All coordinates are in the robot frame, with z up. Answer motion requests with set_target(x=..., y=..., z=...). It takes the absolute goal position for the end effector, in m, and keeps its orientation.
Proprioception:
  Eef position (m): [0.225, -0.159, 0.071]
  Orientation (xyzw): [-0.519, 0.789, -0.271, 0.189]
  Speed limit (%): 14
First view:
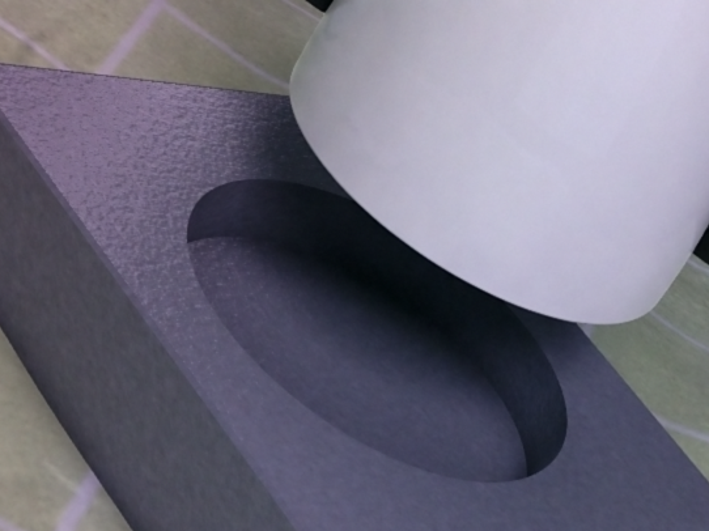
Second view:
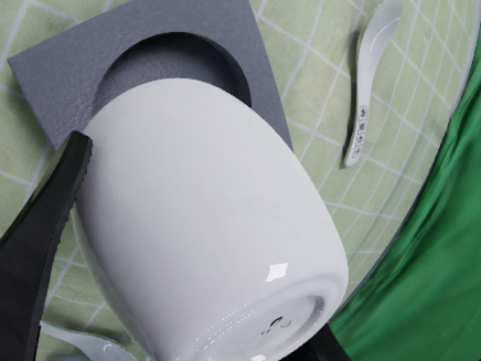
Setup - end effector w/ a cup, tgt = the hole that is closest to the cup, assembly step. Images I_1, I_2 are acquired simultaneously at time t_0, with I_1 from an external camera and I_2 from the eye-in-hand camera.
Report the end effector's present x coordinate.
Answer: 0.225
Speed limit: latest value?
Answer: 14%
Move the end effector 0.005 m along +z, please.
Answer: set_target(x=0.225, y=-0.159, z=0.076)
